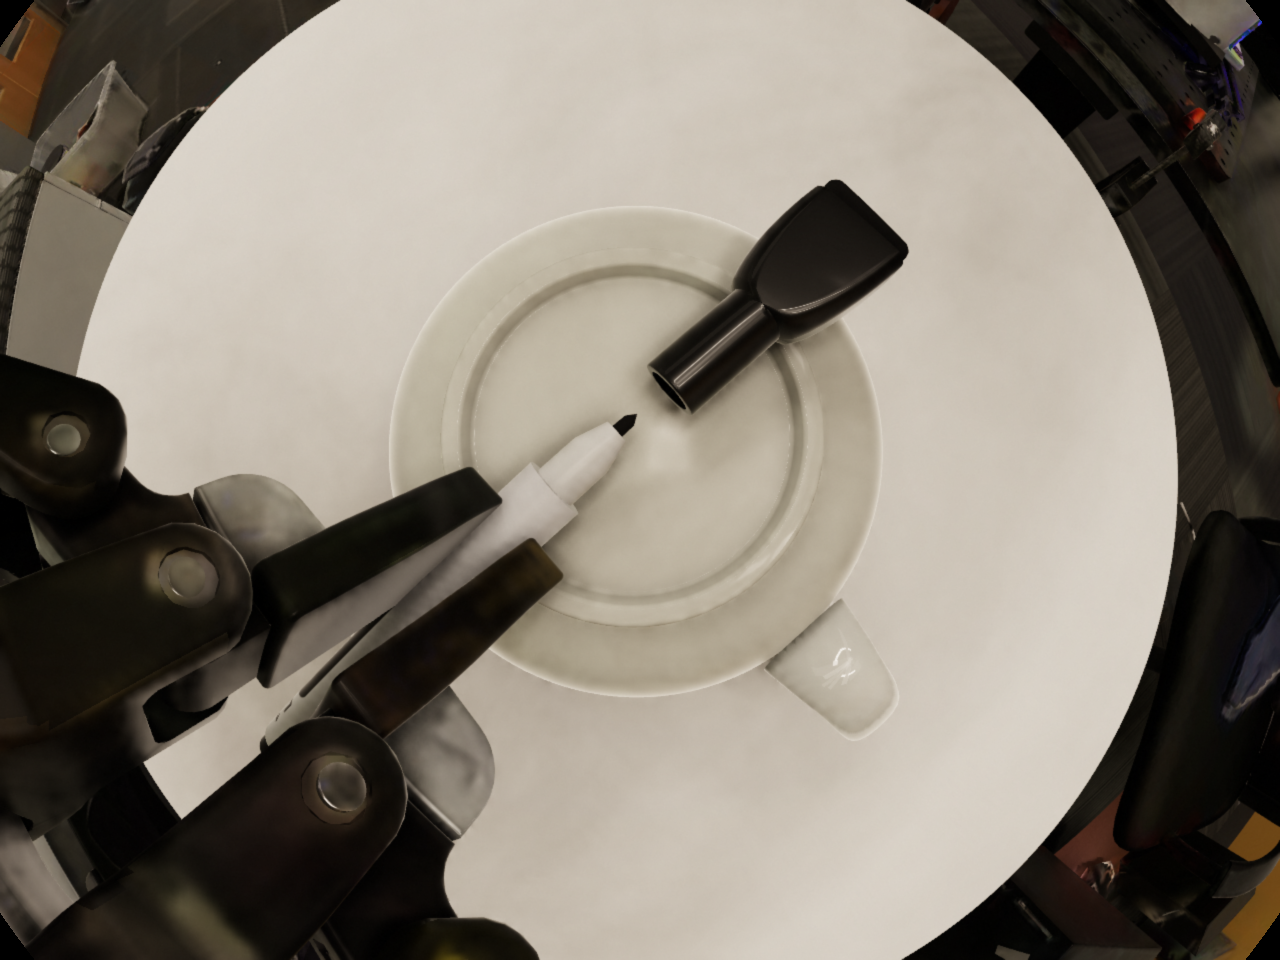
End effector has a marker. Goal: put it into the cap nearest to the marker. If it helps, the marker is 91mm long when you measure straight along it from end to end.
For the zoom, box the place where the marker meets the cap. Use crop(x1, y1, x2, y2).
crop(440, 320, 700, 580)
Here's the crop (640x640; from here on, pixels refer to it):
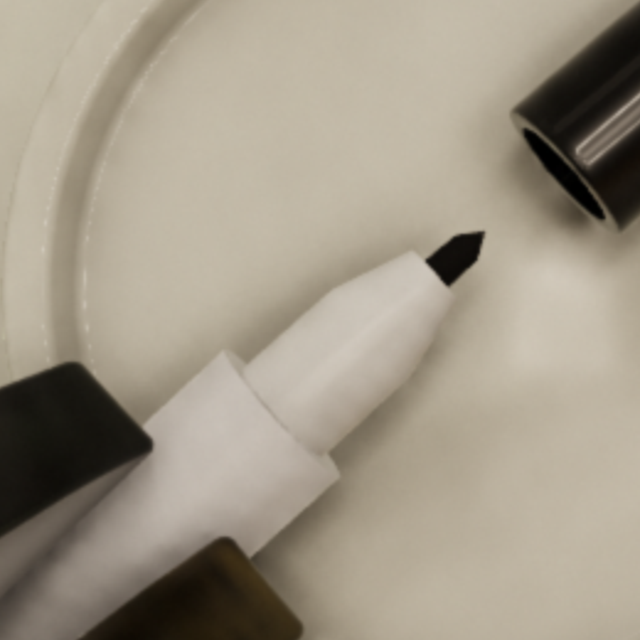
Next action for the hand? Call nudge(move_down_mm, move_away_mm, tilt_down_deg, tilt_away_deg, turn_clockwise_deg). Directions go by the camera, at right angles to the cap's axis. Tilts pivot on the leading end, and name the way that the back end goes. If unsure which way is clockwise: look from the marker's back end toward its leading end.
nudge(0.5, 1.7, 0, 1, 0)
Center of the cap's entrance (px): (563, 174)
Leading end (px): (485, 230)
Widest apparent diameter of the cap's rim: 123 px
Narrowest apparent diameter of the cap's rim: 19 px
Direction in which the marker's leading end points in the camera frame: [0.74, -0.67, 0.02]
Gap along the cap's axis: 6 mm
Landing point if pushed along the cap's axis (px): (561, 164)
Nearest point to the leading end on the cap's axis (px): (490, 238)
